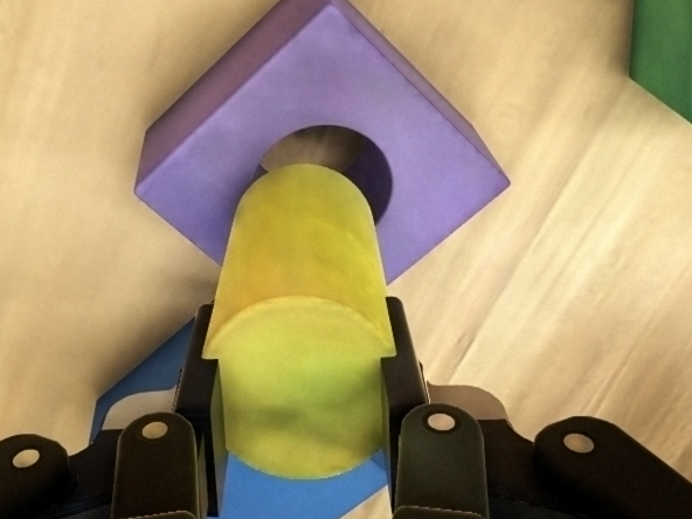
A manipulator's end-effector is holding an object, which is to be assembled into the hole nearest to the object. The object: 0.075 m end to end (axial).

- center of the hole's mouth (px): x=322, y=189
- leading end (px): x=303, y=229
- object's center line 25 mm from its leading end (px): x=302, y=270
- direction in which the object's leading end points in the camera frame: [0.07, -0.24, 0.97]
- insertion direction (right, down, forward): [-0.03, -0.38, 0.93]
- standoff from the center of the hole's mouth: 7.1 mm
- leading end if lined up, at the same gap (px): x=325, y=201
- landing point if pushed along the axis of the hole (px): x=300, y=215

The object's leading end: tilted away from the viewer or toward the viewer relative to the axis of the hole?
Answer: away

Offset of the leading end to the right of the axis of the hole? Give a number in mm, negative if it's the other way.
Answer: -7.3

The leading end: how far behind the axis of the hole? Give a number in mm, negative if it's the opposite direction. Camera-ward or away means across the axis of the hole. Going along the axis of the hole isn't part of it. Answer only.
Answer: 7.1

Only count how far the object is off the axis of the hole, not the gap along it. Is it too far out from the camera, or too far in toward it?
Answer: Too far out from the camera, 7.1 mm.
